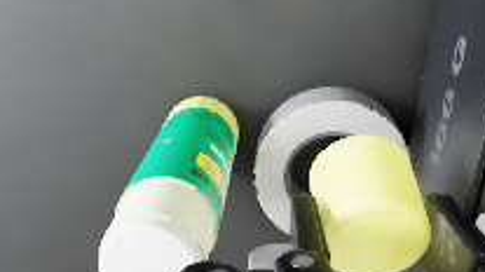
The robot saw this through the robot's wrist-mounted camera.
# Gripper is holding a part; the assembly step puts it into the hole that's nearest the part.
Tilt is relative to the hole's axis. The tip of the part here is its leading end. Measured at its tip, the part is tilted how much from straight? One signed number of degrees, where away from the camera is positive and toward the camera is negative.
-17°
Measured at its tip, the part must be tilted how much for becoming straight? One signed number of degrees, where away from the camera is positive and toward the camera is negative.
+17°
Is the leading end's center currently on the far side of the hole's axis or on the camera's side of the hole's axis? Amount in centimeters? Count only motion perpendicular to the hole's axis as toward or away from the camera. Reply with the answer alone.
Camera's side, 1.56 cm
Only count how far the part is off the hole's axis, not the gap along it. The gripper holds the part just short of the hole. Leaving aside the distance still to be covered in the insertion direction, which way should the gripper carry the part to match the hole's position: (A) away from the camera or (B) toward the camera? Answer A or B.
A
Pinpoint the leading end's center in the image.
x=359, y=175
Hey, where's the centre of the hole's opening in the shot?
x=332, y=177
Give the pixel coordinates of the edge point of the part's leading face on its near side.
x=350, y=136
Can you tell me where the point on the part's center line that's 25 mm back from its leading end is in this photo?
x=372, y=233
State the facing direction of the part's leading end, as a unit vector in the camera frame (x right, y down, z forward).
[0.02, -0.65, 0.76]
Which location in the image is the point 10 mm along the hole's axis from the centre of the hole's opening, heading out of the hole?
x=334, y=188
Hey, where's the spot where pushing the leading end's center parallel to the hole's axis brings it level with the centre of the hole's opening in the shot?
x=346, y=134
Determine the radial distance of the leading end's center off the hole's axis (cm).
1.81 cm
